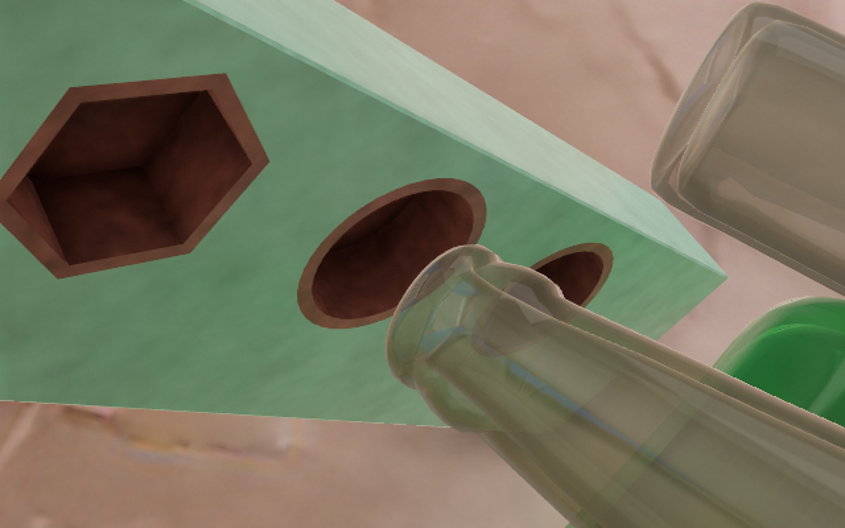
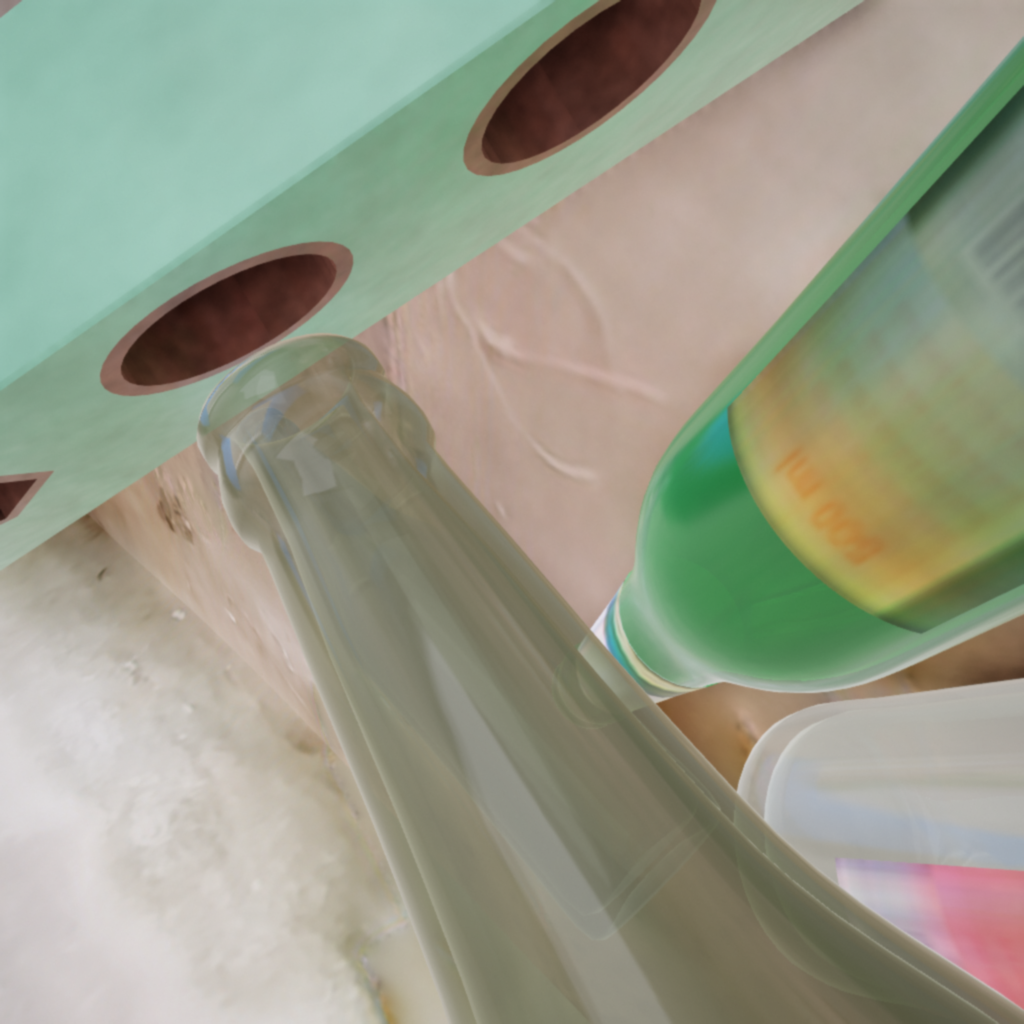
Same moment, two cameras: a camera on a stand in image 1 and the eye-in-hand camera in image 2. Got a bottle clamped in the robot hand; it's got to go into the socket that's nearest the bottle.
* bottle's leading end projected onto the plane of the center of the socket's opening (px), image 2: (237, 319)
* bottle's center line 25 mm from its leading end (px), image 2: (374, 539)
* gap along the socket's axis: 12.3 mm
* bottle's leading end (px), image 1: (434, 308)
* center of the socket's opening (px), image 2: (234, 323)
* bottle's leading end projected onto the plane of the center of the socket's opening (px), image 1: (399, 256)

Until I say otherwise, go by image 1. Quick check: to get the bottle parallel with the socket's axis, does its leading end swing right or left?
right
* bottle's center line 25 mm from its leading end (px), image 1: (550, 386)
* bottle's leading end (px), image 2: (285, 396)
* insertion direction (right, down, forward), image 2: [-0.52, -0.85, -0.05]
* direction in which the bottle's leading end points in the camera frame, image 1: [-0.74, -0.48, 0.48]
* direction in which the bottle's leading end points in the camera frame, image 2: [-0.55, -0.79, 0.29]
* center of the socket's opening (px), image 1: (395, 257)

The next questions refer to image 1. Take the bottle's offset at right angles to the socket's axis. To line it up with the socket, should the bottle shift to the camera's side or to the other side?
the camera's side

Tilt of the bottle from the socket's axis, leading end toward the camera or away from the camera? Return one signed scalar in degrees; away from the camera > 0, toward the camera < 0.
+1.5
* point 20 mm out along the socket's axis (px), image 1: (452, 343)

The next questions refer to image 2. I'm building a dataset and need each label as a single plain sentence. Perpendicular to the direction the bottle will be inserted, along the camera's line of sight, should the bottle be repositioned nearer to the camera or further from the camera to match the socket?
It should be repositioned further from the camera.
